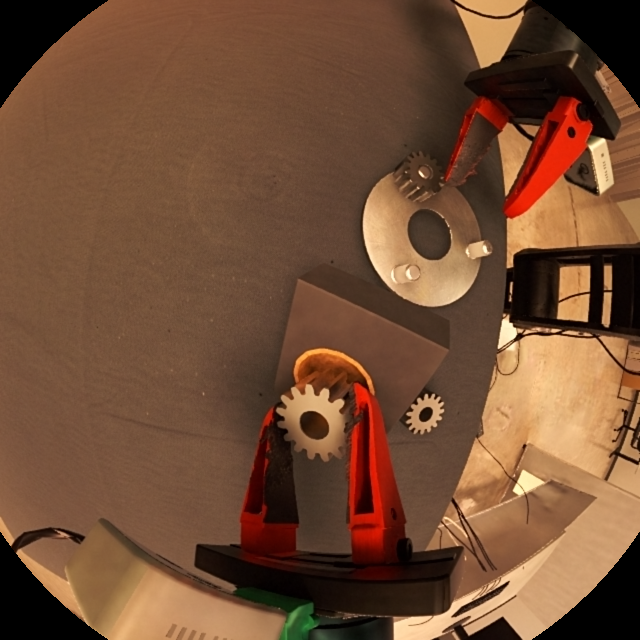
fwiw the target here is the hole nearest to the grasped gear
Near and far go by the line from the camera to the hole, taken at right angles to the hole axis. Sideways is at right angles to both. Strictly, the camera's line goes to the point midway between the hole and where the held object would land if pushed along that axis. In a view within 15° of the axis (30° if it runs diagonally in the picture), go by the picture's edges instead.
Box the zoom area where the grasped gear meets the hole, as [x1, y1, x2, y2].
[270, 330, 410, 470]
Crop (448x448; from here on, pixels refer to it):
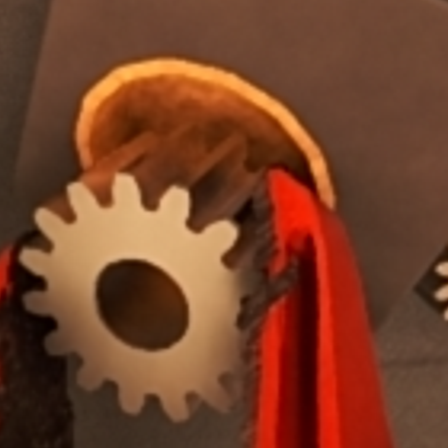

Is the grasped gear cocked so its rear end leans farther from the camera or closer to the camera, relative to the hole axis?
closer

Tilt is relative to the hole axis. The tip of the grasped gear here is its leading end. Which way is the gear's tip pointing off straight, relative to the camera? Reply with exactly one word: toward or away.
away

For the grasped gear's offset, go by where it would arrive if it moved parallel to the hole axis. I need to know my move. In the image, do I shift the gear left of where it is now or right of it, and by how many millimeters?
Left of it, 6 mm

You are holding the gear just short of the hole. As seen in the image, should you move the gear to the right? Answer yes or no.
No

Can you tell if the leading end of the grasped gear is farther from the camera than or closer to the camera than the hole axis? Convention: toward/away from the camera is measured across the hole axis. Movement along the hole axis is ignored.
farther

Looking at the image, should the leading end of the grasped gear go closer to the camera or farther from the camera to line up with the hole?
closer

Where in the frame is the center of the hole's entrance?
(198, 179)

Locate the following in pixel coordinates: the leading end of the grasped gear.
(202, 239)

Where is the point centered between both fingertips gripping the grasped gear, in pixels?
(161, 231)

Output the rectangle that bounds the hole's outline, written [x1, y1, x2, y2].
[88, 73, 319, 270]

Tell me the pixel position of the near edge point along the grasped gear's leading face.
(266, 147)

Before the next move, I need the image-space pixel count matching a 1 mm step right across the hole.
5.6

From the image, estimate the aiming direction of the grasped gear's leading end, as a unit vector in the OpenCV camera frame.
[0.40, -0.10, 0.91]

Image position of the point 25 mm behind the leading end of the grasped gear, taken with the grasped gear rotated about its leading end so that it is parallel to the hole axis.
(139, 344)

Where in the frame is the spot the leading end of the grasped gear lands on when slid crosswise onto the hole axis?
(179, 208)

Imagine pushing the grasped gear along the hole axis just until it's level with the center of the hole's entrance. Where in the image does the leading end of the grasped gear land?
(220, 209)
